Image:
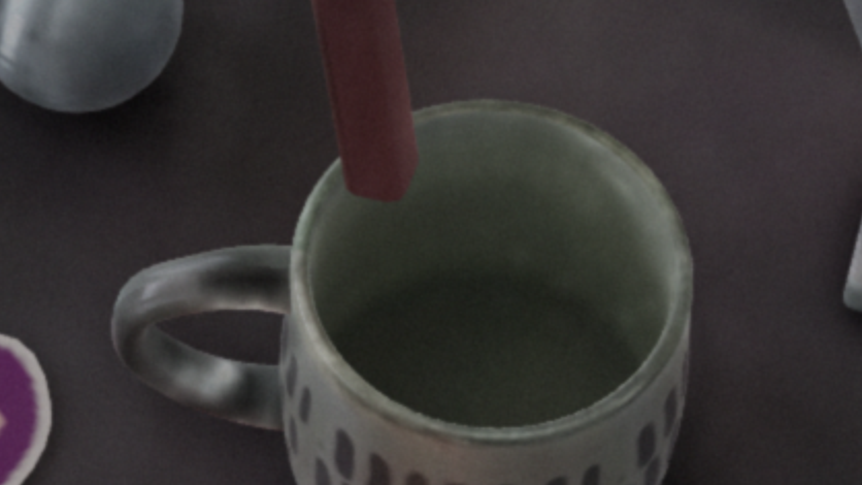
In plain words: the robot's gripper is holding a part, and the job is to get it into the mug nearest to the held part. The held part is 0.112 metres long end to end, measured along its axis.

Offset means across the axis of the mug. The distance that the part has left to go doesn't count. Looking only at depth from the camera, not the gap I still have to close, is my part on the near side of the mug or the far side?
It's on the far side.
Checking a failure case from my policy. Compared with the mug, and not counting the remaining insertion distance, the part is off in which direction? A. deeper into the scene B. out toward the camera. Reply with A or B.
A
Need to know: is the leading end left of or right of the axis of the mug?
left
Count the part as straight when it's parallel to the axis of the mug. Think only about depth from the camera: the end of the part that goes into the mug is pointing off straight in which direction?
Toward the camera
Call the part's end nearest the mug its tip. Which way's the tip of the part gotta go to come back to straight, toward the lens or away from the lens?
Away
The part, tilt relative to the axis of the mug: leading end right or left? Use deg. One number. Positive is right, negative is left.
+7
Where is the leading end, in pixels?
(382, 170)
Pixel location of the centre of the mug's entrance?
(493, 265)
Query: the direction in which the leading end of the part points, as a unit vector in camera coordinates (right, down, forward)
[0.05, 0.58, 0.81]
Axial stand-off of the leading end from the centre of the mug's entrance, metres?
0.0285 m
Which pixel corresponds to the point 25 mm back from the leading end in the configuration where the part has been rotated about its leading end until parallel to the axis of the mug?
(384, 110)
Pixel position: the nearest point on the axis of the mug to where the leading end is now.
(499, 201)
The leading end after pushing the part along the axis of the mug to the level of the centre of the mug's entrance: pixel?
(379, 235)
